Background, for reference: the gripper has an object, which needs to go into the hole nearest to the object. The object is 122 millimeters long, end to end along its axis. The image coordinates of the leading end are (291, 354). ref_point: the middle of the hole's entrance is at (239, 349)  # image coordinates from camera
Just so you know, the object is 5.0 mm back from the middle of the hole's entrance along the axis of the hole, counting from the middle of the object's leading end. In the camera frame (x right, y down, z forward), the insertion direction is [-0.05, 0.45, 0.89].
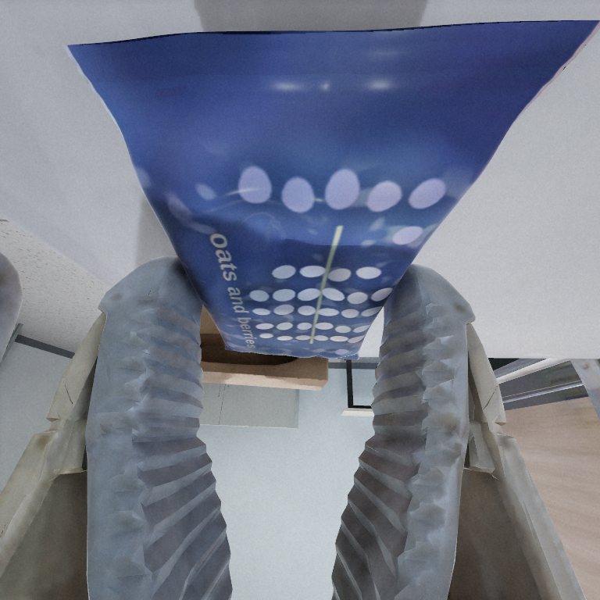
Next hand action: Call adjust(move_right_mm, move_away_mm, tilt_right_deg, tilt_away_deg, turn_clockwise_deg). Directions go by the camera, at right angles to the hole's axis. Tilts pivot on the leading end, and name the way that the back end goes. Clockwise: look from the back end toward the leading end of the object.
adjust(-25.1, 11.9, -1, -4, 0)
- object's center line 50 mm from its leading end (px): (294, 306)
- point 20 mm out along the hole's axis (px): (232, 336)
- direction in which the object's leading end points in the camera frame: [-0.04, 0.51, 0.86]
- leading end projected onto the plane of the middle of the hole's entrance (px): (291, 357)
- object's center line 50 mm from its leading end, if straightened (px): (294, 315)
